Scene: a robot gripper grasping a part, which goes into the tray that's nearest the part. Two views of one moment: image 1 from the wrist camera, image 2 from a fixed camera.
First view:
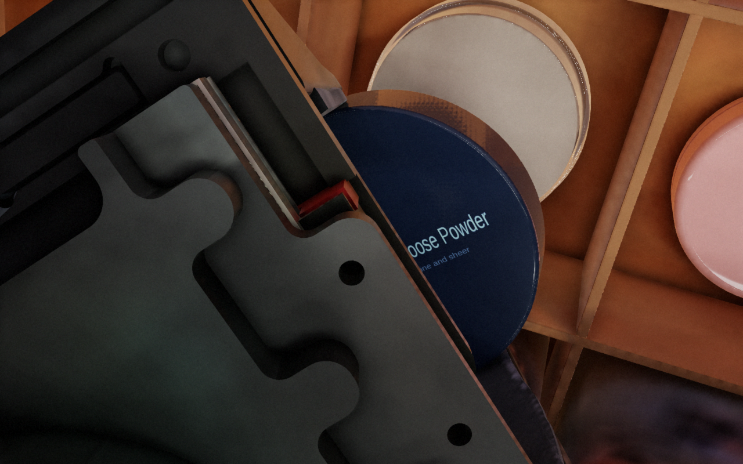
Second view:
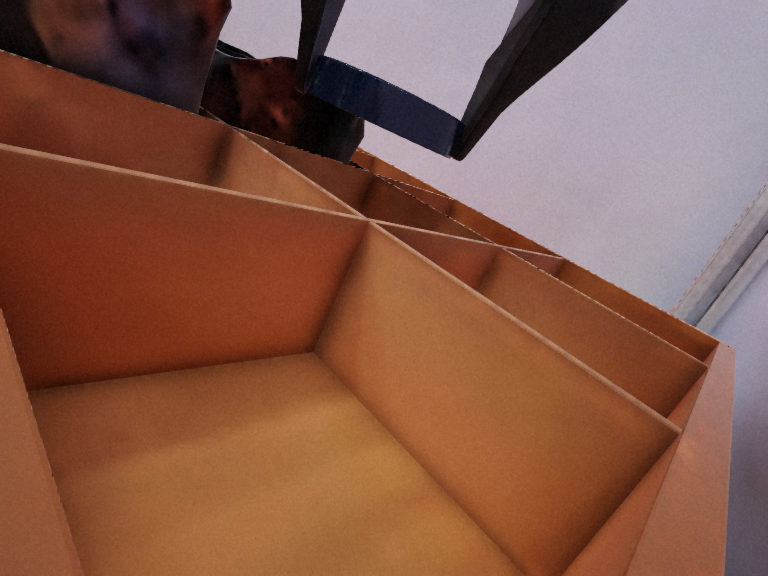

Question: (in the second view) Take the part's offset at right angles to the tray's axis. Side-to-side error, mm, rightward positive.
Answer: -7.0 mm

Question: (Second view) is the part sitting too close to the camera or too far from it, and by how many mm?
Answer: too far from the camera, 14.2 mm

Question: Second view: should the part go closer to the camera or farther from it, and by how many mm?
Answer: closer to the camera, 14.2 mm
